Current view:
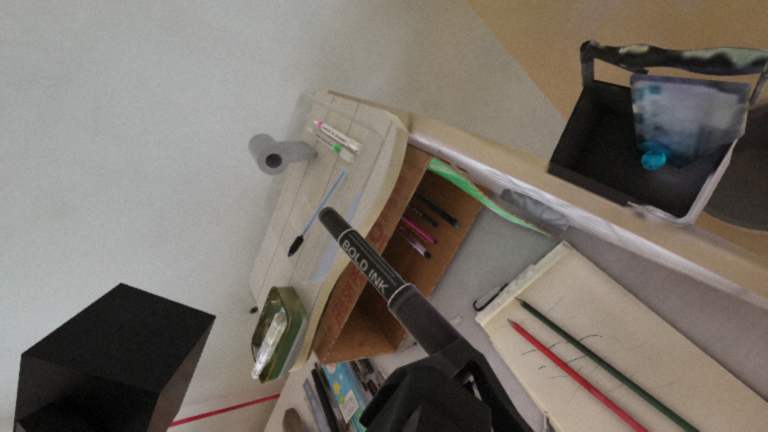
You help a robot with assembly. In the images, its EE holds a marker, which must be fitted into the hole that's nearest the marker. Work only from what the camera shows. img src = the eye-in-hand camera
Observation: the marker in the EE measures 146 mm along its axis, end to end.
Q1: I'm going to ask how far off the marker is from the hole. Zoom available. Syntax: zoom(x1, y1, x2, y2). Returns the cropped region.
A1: zoom(200, 100, 380, 280)
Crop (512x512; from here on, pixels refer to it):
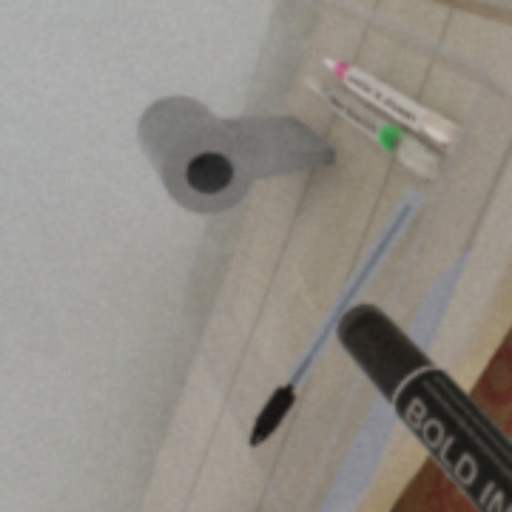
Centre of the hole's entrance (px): (210, 173)
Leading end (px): (356, 320)
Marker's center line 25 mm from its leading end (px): (404, 373)
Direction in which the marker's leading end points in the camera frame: [-0.61, -0.55, 0.56]
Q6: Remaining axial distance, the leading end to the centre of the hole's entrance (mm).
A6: Can't tell exactly from this far: roughly 133 to 170 mm. A closer look would help.
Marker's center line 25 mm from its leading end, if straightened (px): (394, 365)
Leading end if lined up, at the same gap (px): (348, 348)
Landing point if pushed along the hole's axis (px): (213, 152)
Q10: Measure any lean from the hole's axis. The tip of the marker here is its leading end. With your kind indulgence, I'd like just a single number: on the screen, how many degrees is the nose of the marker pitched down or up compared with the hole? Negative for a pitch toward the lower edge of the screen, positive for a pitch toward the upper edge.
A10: +9°
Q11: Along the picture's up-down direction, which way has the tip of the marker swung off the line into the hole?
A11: Upward
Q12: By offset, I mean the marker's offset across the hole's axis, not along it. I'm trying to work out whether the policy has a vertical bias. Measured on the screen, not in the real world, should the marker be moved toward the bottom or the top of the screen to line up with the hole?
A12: Bottom
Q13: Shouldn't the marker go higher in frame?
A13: No
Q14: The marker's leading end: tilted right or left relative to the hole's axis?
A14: Left
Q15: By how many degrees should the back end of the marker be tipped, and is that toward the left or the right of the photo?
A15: 6°, toward the left.
